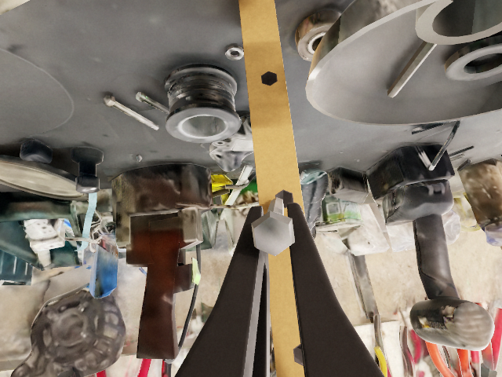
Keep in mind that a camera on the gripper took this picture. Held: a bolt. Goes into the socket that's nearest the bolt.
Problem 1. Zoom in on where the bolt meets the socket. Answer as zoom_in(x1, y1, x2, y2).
zoom_in(210, 150, 310, 250)
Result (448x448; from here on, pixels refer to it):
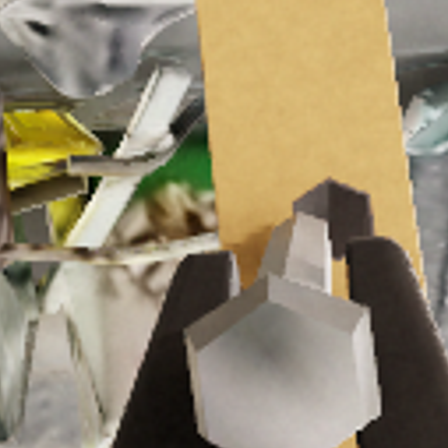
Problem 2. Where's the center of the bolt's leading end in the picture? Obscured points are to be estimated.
(301, 240)
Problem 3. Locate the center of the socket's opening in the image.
(333, 219)
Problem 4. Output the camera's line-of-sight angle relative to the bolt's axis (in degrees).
7°
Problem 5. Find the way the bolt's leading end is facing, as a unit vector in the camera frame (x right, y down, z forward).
[0.10, -0.07, 0.99]
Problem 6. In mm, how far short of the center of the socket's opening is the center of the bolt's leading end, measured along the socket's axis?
Hard to tell from nearly end-on: about 0 to 7 mm. A look from the side would help.
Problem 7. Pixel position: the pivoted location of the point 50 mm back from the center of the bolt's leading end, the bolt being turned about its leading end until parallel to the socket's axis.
(284, 24)
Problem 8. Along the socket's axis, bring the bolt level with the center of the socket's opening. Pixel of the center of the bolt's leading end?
(302, 244)
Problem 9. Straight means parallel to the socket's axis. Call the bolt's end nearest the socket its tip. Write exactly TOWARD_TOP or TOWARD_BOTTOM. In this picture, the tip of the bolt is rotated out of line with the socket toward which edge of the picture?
TOWARD_TOP
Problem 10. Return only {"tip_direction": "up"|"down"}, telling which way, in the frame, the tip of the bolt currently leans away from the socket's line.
{"tip_direction": "up"}
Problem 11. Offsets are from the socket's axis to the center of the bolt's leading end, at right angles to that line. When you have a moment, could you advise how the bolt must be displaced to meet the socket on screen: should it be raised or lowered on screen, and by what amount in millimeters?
Raised, 2.2 mm
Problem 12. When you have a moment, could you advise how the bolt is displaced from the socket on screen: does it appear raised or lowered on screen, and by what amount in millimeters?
Lowered, 2.2 mm
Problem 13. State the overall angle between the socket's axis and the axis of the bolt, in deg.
20°
